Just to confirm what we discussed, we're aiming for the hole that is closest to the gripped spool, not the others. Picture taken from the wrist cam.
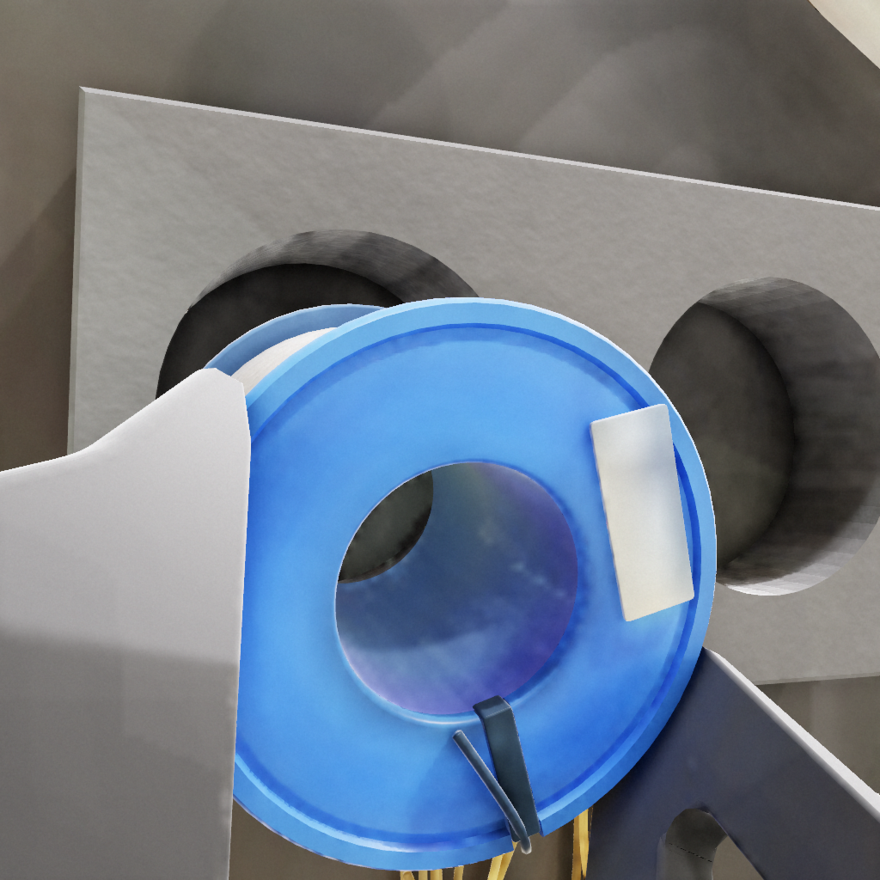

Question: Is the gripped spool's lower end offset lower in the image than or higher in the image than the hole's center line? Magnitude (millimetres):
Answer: lower, 9.9 mm
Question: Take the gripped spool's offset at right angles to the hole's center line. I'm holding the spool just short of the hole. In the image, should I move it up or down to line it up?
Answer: up
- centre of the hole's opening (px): (352,419)
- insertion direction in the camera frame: [-0.35, 0.01, 0.94]
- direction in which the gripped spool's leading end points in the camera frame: [-0.33, -0.15, 0.93]
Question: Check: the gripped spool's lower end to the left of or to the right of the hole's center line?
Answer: left
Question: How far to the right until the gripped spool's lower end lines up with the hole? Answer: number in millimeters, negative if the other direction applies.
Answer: 3.9
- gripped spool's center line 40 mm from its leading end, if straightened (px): (472,517)
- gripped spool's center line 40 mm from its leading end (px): (462,590)
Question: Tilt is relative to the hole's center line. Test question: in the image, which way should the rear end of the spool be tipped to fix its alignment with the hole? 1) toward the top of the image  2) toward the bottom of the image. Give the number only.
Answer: 1
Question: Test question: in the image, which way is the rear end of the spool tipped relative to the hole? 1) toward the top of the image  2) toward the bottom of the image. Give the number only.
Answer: 2
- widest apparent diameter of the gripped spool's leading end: 383 px
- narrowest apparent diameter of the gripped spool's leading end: 361 px
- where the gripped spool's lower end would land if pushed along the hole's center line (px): (324,492)
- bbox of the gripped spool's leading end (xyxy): [149, 303, 522, 677]
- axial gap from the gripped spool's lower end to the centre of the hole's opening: 12.1 mm
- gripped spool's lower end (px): (348,496)
